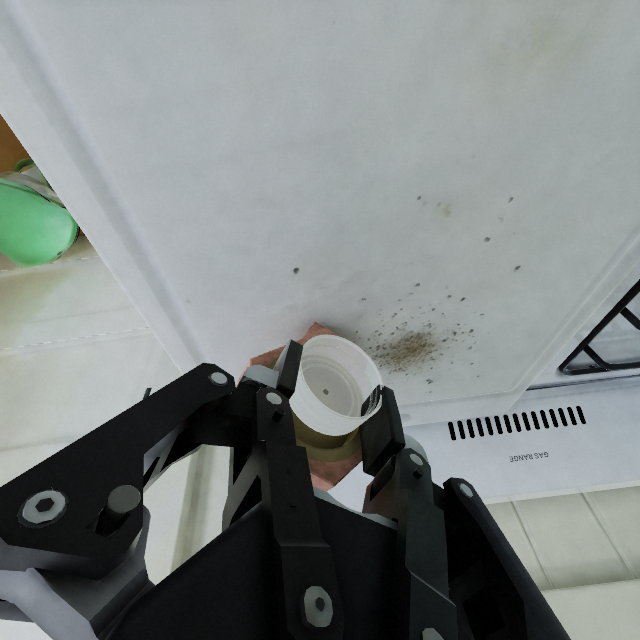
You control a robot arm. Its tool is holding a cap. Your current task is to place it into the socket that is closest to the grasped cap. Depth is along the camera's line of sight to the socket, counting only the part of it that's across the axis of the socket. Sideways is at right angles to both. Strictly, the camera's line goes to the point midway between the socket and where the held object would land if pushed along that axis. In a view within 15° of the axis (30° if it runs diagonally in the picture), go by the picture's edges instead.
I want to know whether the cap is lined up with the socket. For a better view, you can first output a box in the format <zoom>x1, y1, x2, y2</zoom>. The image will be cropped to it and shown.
<zoom>220, 280, 410, 470</zoom>
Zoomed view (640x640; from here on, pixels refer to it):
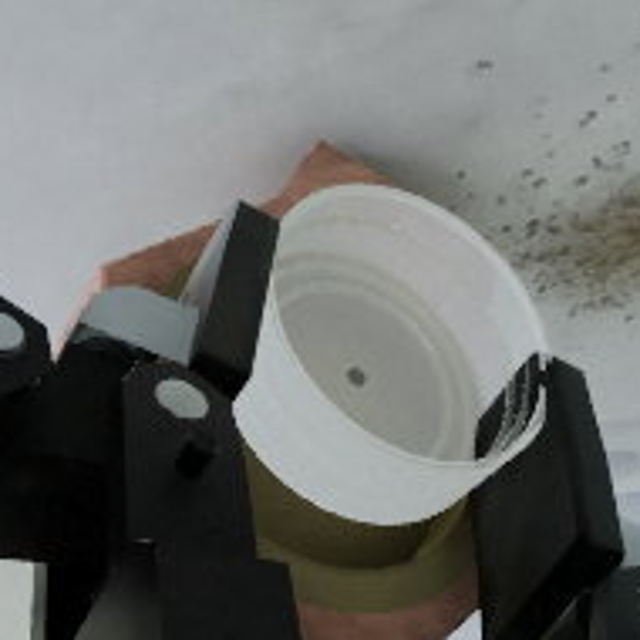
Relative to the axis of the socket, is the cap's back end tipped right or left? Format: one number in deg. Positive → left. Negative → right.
0
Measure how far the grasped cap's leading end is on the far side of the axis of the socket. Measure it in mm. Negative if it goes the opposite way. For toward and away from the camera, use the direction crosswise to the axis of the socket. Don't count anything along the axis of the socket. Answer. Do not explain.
2.3
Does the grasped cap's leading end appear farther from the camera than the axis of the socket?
Yes
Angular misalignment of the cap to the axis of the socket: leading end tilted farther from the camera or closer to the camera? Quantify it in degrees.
0°
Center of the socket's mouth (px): (333, 402)
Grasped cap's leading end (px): (353, 379)
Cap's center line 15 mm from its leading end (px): (404, 326)
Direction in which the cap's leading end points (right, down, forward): [-0.45, 0.63, 0.63]
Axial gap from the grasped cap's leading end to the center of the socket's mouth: 4.0 mm
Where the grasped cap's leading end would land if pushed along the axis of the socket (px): (341, 392)
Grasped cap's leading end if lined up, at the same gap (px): (345, 388)
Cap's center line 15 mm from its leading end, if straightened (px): (404, 326)
